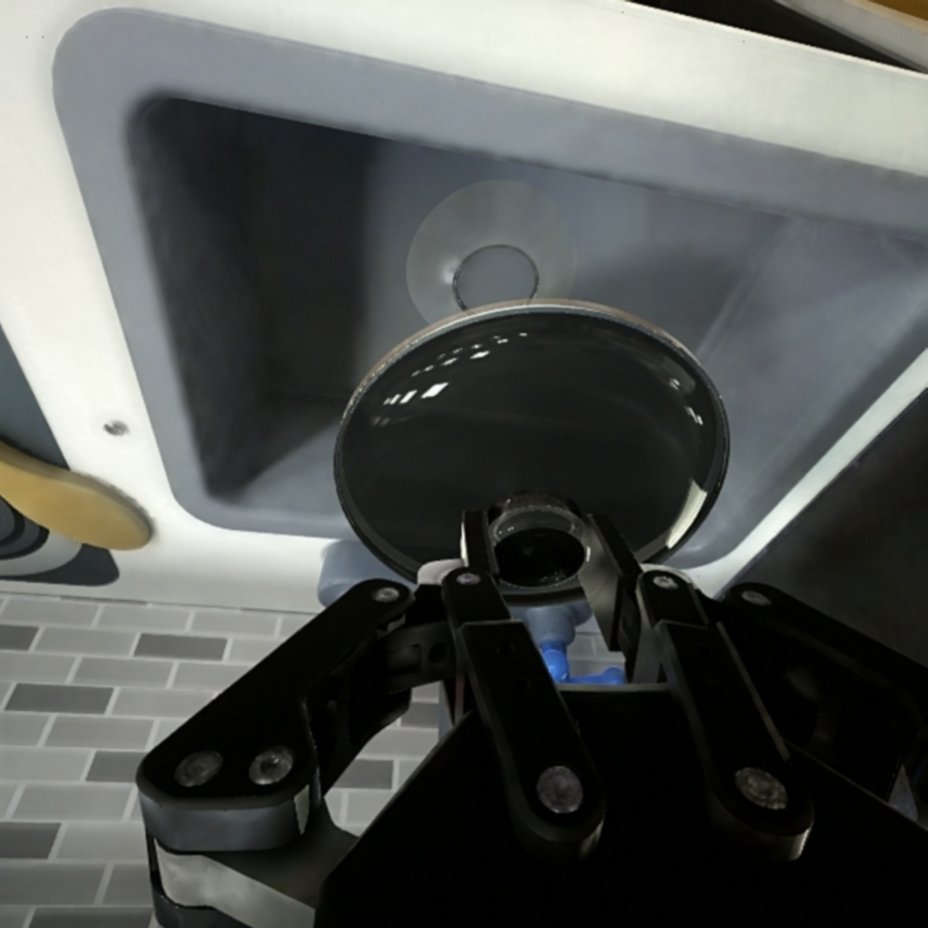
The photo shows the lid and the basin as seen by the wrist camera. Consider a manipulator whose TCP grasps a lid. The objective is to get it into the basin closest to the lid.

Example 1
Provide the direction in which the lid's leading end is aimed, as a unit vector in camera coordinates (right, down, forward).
[0.00, -0.68, 0.74]
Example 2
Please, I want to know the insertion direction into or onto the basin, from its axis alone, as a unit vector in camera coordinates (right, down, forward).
[-0.02, -0.74, 0.67]
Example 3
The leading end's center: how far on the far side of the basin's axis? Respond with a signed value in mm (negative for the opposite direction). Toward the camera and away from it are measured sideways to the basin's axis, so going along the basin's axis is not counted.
6.3
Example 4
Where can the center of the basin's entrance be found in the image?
(516, 405)
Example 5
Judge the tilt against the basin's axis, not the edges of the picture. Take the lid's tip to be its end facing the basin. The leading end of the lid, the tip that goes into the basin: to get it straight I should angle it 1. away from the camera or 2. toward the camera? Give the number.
2
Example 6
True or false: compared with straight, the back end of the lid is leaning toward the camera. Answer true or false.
true
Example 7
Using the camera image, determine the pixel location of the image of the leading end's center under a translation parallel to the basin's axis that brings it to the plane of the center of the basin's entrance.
(519, 418)
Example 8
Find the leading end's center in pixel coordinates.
(526, 474)
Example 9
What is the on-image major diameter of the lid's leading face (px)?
388 px
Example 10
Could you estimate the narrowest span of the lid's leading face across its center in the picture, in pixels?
284 px
